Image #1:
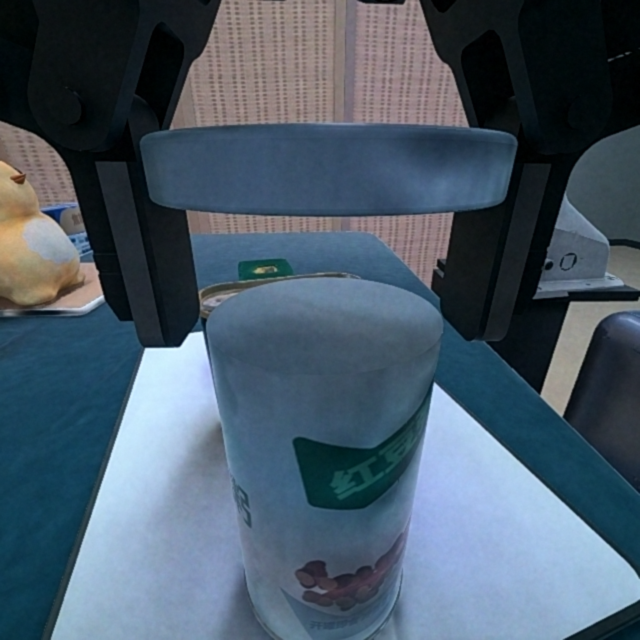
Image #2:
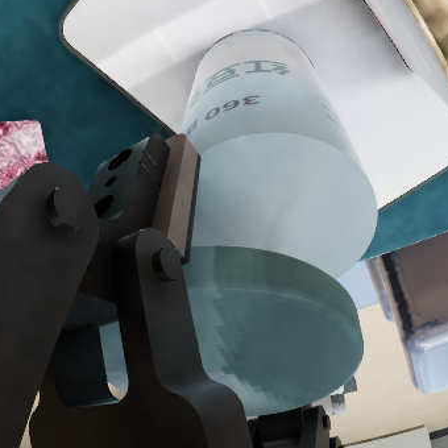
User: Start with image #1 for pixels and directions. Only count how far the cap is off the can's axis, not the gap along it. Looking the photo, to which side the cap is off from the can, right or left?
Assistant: Right
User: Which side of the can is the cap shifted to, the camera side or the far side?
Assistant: The camera side, 14 mm.
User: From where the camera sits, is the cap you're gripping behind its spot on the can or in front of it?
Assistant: In front
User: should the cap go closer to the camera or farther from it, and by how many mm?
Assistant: farther from the camera, 14 mm
